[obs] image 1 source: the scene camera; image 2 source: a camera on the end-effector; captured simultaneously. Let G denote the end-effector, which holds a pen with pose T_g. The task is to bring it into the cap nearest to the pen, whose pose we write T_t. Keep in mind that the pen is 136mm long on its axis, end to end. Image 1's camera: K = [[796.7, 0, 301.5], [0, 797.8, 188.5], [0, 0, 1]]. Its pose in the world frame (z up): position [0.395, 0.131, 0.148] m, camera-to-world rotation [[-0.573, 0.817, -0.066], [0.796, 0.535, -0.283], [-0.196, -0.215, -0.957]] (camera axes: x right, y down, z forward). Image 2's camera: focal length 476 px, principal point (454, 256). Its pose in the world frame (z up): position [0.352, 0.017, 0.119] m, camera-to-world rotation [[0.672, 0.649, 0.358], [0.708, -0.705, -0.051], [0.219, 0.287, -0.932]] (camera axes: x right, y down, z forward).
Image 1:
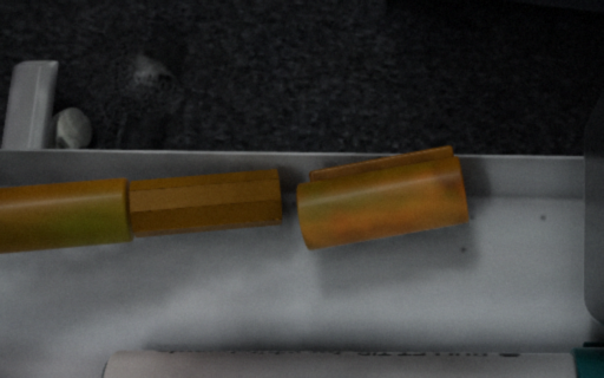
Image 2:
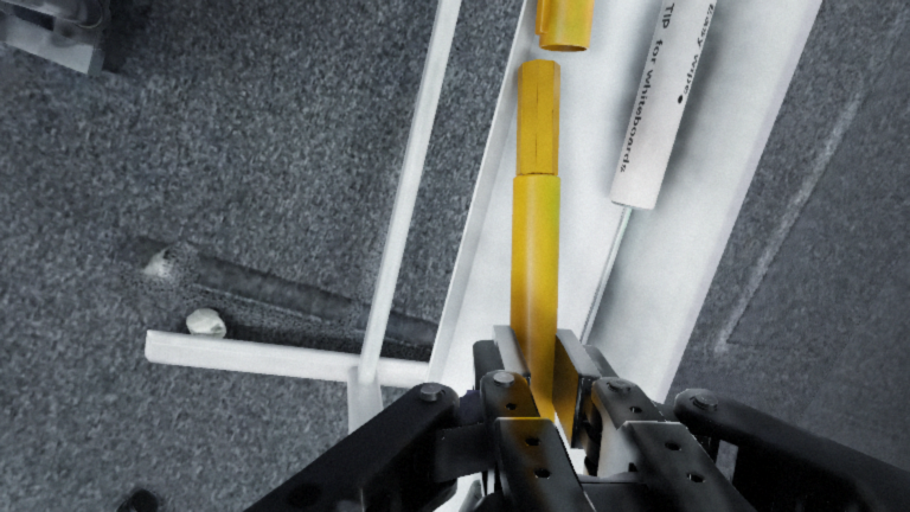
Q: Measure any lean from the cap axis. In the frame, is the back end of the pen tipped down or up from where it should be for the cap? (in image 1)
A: up

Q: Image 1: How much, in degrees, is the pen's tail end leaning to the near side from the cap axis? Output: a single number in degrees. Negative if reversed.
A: 15

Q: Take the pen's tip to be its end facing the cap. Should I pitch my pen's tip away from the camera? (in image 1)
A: No.

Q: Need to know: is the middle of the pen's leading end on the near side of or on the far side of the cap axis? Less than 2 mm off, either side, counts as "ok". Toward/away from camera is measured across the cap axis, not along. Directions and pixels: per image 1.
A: Far side

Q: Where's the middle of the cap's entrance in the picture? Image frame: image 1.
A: (304, 217)

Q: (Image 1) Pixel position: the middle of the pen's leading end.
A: (279, 196)

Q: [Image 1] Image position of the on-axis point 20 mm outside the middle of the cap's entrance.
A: (224, 230)

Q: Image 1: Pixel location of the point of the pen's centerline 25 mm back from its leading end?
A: (177, 205)

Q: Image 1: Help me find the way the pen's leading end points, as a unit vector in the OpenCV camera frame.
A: [0.99, -0.08, 0.09]

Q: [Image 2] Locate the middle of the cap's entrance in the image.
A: (563, 48)

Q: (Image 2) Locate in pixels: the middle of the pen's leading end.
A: (539, 67)

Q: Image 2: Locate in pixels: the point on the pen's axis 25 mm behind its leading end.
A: (537, 143)

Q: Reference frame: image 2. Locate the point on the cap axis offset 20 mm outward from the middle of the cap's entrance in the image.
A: (556, 112)

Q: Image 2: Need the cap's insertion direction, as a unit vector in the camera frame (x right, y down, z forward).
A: [0.06, -0.96, -0.28]

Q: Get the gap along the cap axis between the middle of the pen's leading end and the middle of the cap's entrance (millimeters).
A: 6.0

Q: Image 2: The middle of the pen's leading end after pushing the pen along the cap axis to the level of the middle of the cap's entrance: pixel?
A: (541, 47)

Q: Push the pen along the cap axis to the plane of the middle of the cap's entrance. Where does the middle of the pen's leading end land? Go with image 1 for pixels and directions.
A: (302, 192)
